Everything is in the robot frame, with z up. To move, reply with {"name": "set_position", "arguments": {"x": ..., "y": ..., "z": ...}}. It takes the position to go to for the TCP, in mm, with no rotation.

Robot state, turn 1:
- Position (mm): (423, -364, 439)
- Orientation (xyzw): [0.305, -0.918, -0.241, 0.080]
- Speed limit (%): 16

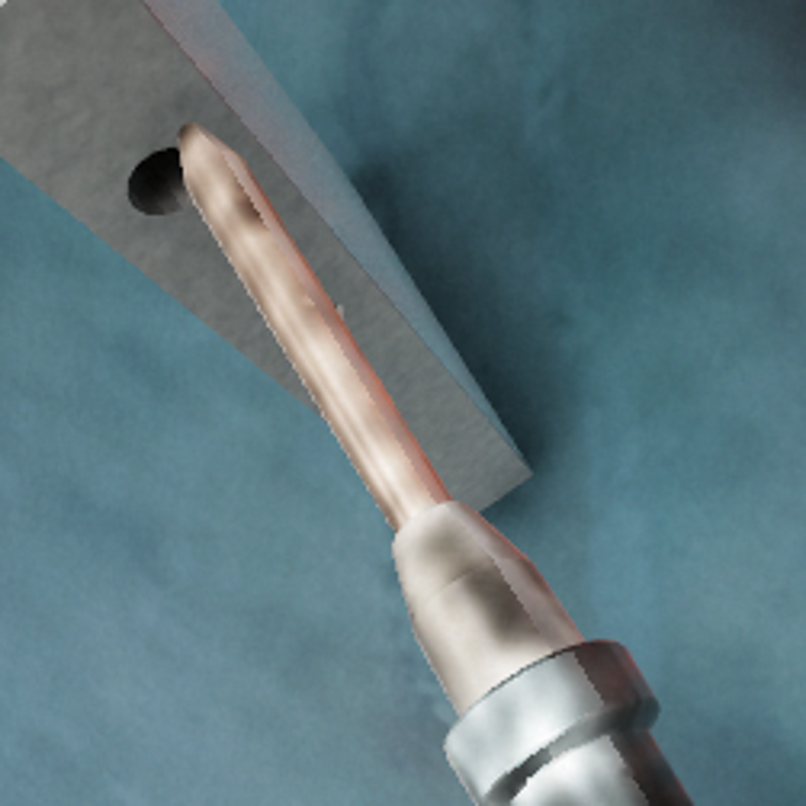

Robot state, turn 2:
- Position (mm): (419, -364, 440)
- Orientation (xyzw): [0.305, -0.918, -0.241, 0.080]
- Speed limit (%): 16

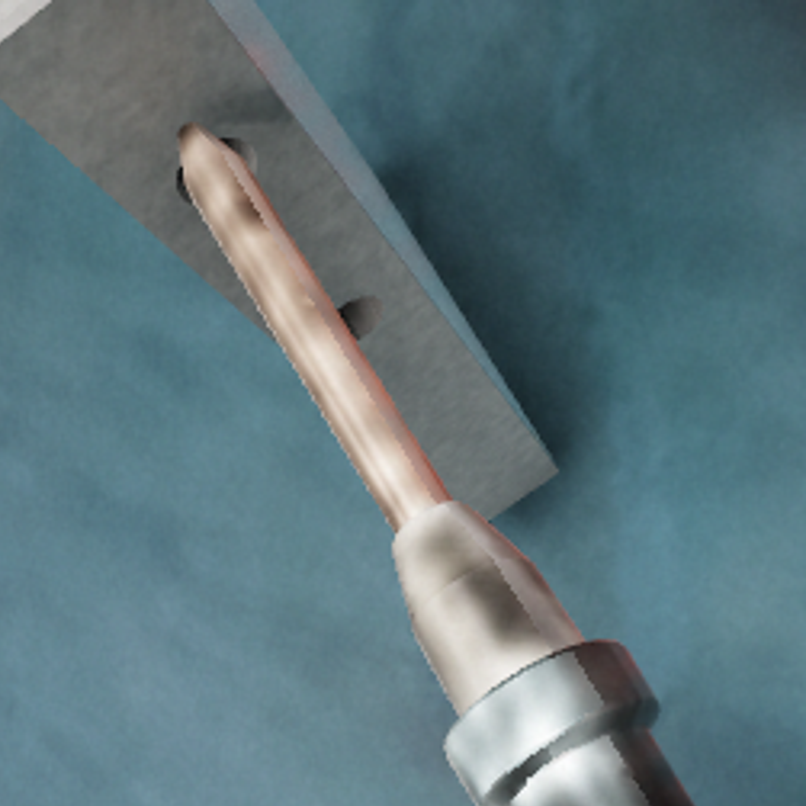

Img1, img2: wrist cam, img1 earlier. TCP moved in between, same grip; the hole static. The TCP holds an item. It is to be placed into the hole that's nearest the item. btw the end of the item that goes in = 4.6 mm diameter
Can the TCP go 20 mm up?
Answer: {"name": "set_position", "arguments": {"x": 419, "y": -364, "z": 460}}
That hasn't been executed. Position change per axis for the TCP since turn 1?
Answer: (-4, 0, 1)
